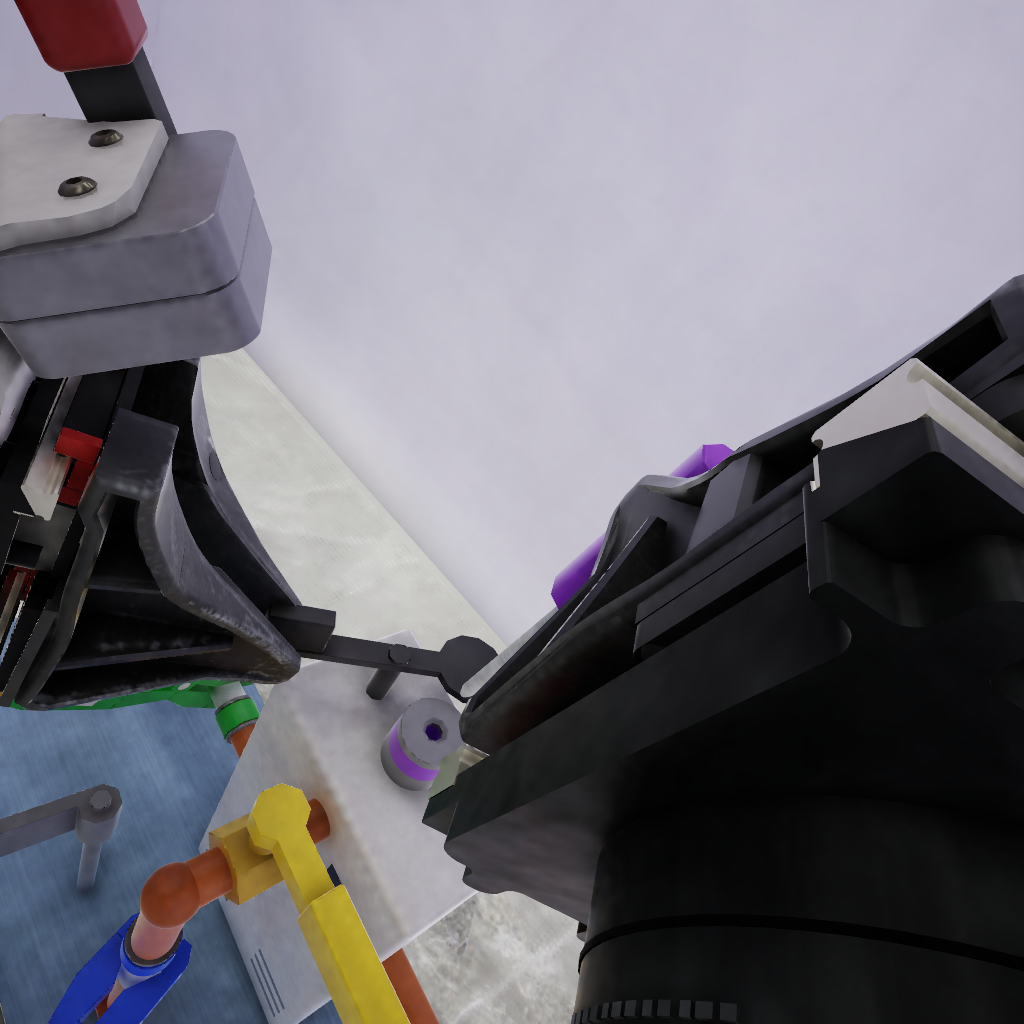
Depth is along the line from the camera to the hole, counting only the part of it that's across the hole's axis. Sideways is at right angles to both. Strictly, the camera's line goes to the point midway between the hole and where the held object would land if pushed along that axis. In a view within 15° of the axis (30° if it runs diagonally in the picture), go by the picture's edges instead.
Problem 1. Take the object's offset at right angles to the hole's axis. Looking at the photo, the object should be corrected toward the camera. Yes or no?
No
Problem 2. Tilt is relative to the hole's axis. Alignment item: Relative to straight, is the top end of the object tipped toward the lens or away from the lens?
The top end is tipped 1.8° toward the lens.
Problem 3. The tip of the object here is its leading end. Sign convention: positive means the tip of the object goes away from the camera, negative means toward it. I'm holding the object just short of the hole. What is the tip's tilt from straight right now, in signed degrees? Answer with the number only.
1.8
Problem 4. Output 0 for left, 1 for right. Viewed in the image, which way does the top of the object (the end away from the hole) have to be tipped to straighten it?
0
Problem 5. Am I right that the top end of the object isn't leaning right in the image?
No
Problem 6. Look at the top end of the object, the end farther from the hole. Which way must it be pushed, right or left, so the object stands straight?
Left
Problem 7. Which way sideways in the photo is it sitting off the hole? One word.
left
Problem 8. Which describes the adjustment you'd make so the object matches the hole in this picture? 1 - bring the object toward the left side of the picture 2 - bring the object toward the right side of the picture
2
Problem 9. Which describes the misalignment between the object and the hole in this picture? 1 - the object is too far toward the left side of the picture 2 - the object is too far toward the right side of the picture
1
